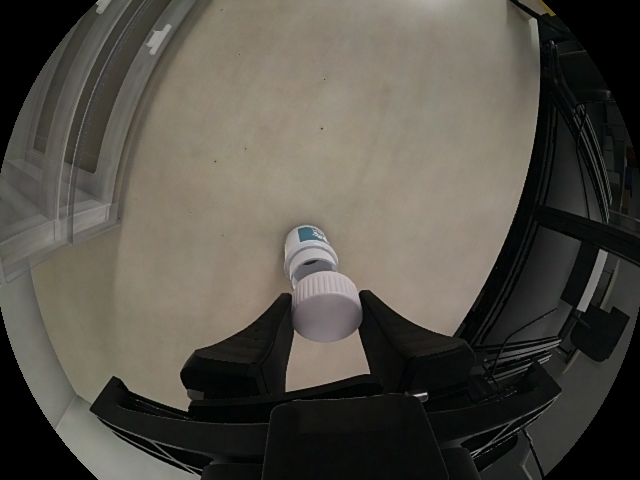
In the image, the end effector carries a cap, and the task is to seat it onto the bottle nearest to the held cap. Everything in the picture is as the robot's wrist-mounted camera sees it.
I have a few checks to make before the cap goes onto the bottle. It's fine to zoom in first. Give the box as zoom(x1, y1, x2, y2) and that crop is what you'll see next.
zoom(250, 220, 360, 330)
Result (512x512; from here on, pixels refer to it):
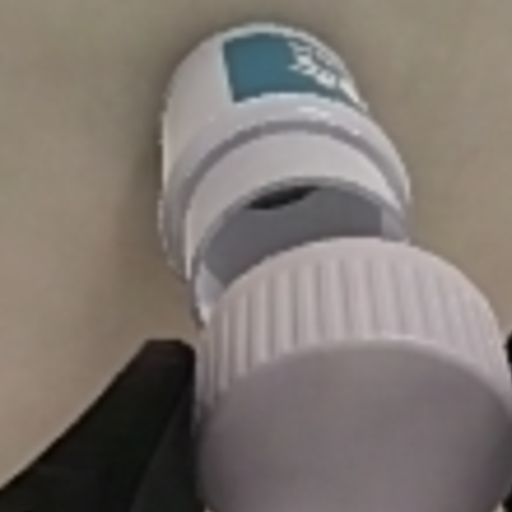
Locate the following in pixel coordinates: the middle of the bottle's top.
(307,286)
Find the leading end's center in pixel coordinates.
(349,363)
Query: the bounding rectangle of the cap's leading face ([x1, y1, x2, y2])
[197, 236, 499, 470]
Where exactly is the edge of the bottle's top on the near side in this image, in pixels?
(274,180)
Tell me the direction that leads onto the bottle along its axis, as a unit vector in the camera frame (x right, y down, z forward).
[-0.15, -0.29, 0.94]
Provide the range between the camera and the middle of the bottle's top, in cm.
13.6 cm
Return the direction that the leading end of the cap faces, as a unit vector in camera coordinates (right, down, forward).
[-0.05, -0.41, 0.91]
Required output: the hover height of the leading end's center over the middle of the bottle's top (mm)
15.3 mm
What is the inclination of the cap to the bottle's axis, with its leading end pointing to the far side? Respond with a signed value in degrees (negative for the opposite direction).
-5
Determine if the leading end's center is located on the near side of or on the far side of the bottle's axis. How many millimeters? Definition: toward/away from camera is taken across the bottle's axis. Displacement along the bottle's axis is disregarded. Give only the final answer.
Far side, 3.2 mm
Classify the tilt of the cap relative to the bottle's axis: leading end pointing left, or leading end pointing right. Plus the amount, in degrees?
Right, 7 degrees
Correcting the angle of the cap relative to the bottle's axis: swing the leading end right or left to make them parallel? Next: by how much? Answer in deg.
Left, 7 degrees
